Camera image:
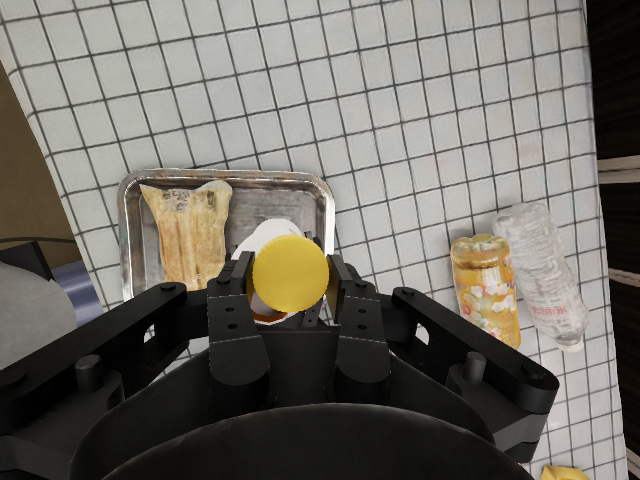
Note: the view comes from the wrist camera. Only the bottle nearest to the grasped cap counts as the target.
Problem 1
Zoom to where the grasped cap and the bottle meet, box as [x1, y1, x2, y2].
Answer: [200, 170, 380, 350]
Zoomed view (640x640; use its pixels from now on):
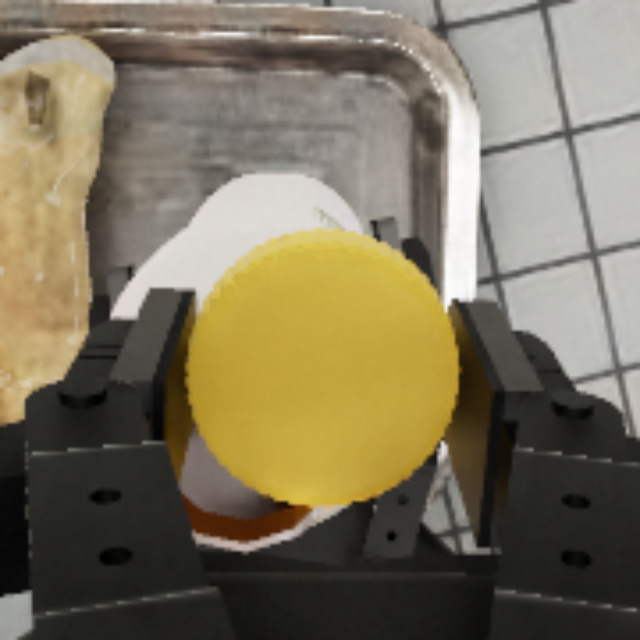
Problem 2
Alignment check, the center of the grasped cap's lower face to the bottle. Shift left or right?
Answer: left
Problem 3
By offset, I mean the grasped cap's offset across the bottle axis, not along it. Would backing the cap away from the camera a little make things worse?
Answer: No
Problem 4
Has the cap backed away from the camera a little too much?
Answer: No
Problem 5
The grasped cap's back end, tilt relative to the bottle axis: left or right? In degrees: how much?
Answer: 0°
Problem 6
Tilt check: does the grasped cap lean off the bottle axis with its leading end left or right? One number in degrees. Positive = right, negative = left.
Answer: 0
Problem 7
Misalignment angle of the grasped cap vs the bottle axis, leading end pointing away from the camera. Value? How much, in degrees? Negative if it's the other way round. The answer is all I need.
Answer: 0
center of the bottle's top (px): (243, 451)
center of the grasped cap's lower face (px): (323, 356)
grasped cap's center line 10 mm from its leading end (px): (324, 373)
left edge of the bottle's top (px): (135, 445)
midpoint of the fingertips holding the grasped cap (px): (322, 367)
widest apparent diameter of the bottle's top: 214 px
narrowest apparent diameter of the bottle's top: 199 px
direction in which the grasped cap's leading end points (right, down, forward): [-0.12, -0.14, 0.98]
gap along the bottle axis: 8.6 mm
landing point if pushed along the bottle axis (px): (322, 343)
